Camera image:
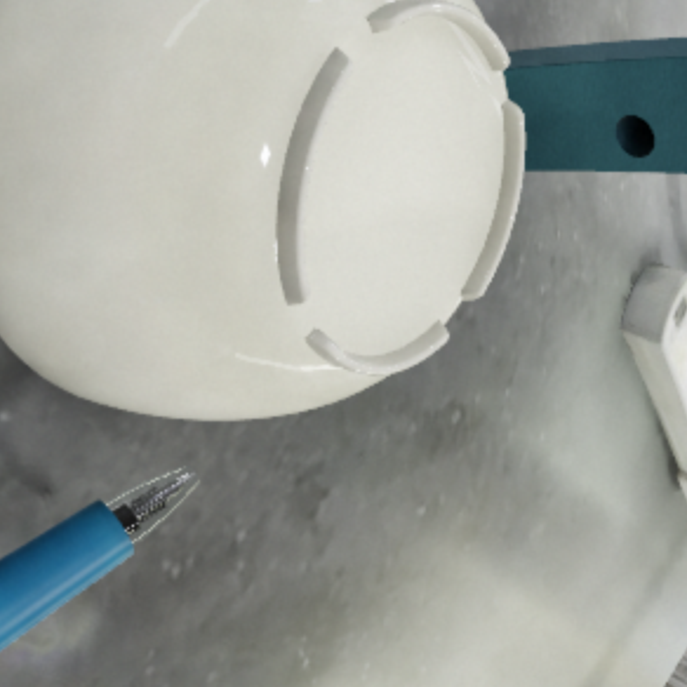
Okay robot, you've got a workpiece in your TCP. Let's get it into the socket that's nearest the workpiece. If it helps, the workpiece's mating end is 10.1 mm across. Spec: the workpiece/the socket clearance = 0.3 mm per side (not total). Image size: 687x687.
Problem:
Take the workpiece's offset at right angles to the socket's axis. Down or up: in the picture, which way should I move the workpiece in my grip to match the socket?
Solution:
up

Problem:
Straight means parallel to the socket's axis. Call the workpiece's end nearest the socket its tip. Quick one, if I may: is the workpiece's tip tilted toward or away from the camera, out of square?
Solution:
Toward

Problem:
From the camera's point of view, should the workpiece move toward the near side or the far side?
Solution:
Toward the near side.

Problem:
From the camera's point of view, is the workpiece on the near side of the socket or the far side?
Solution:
The far side.
